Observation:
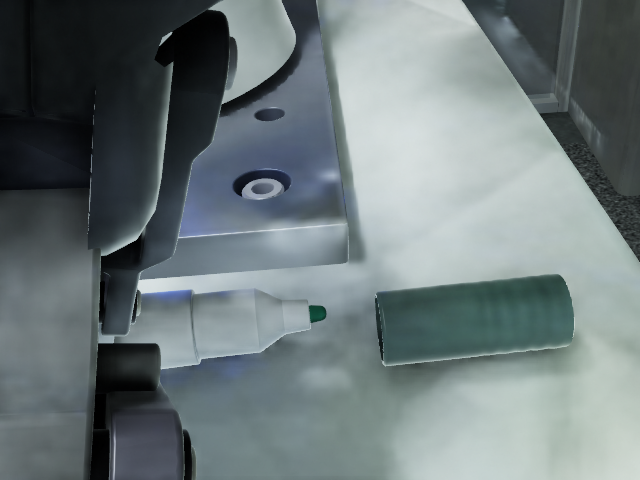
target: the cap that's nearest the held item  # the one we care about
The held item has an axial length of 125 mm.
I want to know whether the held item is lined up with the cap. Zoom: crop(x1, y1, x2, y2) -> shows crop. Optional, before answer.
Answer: crop(210, 190, 420, 400)
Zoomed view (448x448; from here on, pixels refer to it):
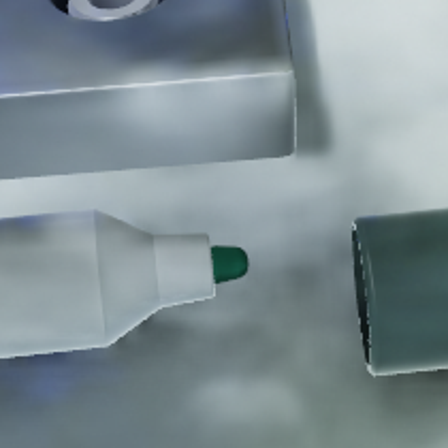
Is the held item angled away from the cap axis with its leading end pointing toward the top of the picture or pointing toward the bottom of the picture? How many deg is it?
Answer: 0.3° up
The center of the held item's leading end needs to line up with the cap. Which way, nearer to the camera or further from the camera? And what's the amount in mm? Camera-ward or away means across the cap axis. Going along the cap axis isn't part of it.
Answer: Can't tell exactly from this view: somewhere between 9.0 mm nearer and 5.0 mm further. I'd look again from closer, or from another side.
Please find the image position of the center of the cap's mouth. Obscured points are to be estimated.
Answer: [361, 296]
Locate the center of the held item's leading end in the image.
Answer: [248, 261]
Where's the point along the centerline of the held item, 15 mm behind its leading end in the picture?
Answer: [111, 275]
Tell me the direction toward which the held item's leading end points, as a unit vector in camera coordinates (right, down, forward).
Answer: [0.99, -0.10, 0.06]
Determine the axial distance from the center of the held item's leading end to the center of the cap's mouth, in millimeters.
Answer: 11.7
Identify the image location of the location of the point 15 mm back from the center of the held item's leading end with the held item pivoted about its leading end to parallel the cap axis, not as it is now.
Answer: [111, 275]
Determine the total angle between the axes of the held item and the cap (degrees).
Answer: 3.1
